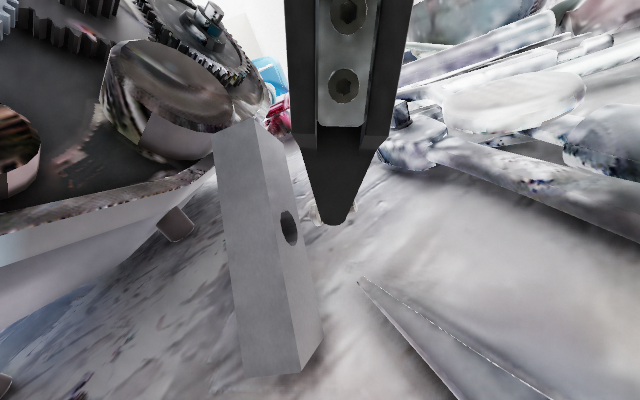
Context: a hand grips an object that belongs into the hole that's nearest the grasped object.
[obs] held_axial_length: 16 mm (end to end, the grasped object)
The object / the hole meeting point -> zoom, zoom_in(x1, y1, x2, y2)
zoom_in(240, 160, 380, 300)
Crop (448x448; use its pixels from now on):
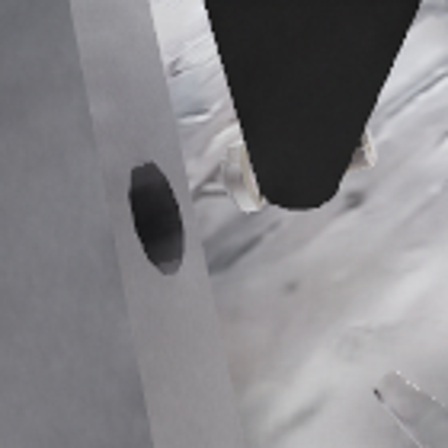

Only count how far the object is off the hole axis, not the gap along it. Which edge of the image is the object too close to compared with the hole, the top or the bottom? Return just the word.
top

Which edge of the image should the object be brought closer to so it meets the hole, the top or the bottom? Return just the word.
bottom

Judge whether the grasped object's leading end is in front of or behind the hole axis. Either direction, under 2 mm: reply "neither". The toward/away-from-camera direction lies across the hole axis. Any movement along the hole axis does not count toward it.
neither

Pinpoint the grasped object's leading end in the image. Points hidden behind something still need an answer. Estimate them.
(228, 181)

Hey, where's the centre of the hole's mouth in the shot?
(158, 216)

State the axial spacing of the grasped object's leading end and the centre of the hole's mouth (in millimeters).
8

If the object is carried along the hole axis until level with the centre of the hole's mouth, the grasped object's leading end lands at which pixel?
(157, 201)

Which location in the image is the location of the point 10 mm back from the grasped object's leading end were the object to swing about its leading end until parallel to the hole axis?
(316, 156)
